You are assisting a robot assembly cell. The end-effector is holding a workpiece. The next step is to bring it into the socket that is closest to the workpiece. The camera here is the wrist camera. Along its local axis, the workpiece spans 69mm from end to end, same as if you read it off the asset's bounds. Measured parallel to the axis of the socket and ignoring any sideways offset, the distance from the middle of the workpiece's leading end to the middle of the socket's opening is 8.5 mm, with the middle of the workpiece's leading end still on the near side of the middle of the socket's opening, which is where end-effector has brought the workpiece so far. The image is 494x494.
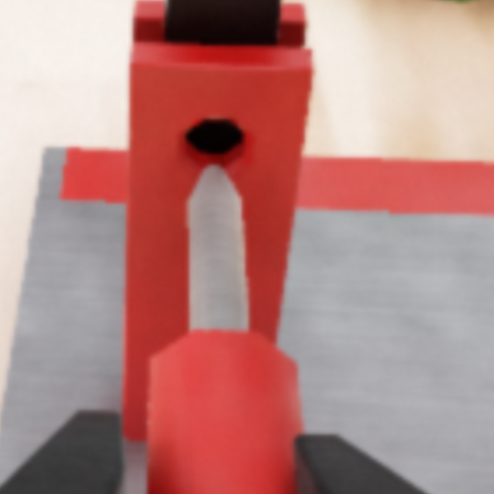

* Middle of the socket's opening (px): [215, 148]
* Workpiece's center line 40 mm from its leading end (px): [223, 434]
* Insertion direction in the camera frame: [0.06, -0.65, 0.76]
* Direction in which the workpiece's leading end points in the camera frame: [0.05, -0.66, 0.75]
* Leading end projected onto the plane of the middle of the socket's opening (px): [212, 131]
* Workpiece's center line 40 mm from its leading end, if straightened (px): [219, 430]

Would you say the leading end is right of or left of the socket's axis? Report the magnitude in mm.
Left, 0.3 mm

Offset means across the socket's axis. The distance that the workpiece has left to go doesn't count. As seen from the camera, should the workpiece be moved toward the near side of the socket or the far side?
far

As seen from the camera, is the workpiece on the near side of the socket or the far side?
near
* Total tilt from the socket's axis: 1 deg
